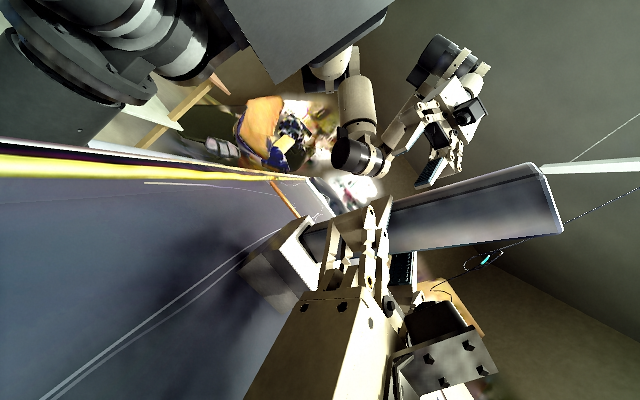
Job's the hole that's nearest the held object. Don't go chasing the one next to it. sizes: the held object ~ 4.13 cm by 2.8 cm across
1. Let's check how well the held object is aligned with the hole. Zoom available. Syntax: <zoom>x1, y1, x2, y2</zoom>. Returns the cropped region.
<zoom>250, 170, 430, 350</zoom>
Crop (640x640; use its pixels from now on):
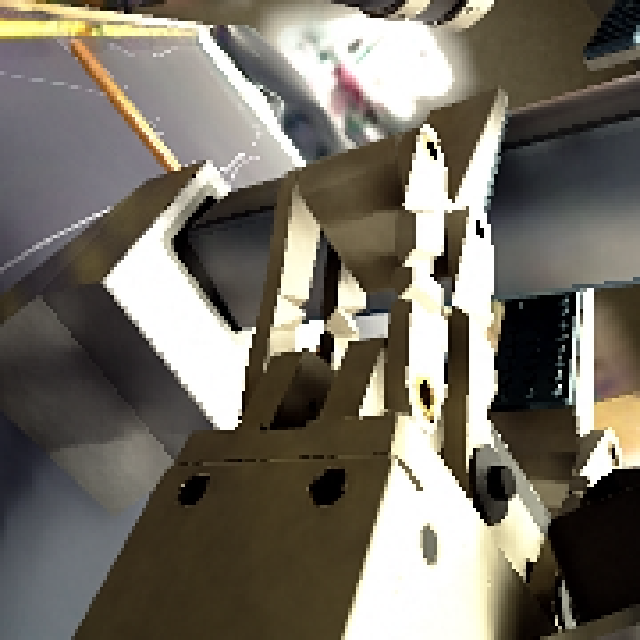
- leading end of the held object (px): [231, 260]
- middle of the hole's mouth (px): [223, 263]
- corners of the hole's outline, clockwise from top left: [210, 191], [273, 280], [237, 337], [167, 243]
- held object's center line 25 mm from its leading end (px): [285, 249]
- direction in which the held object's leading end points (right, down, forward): [-0.72, 0.28, 0.64]
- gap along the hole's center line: 1.6 mm
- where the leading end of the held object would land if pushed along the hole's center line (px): [228, 261]
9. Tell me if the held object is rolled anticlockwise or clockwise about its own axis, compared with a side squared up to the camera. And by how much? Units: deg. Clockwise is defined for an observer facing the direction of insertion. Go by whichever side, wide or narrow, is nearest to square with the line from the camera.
anticlockwise, 26 degrees
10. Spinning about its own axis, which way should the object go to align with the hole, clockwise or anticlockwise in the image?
It should go anticlockwise.
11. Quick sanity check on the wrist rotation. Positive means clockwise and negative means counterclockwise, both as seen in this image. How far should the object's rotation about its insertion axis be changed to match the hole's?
-7°
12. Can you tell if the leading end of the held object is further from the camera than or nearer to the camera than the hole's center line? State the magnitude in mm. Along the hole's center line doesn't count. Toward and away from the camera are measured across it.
further, 2.4 mm
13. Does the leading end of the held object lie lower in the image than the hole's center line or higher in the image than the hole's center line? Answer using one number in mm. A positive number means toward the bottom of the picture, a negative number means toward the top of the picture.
-0.3
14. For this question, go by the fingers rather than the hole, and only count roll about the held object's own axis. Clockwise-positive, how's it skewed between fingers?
+7°
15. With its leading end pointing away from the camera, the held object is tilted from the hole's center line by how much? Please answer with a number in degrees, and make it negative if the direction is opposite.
-1
